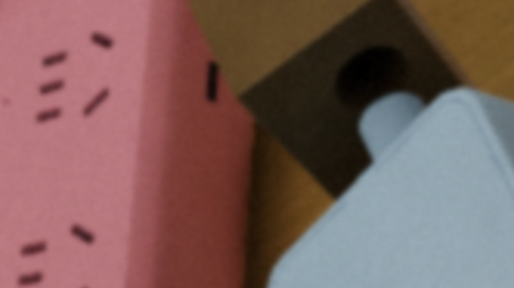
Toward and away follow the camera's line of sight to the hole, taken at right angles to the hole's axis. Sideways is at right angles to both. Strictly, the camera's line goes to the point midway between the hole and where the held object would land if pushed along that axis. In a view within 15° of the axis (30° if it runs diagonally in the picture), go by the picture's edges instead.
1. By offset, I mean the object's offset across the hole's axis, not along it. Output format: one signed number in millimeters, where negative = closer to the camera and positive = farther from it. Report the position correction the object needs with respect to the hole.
-4.3
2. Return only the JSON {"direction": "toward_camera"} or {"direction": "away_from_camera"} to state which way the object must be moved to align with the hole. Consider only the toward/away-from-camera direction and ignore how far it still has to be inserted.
{"direction": "toward_camera"}
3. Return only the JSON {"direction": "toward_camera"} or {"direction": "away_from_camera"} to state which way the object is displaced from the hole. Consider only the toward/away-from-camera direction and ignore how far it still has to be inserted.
{"direction": "away_from_camera"}
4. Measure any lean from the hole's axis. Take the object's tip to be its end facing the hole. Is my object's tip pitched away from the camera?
No.
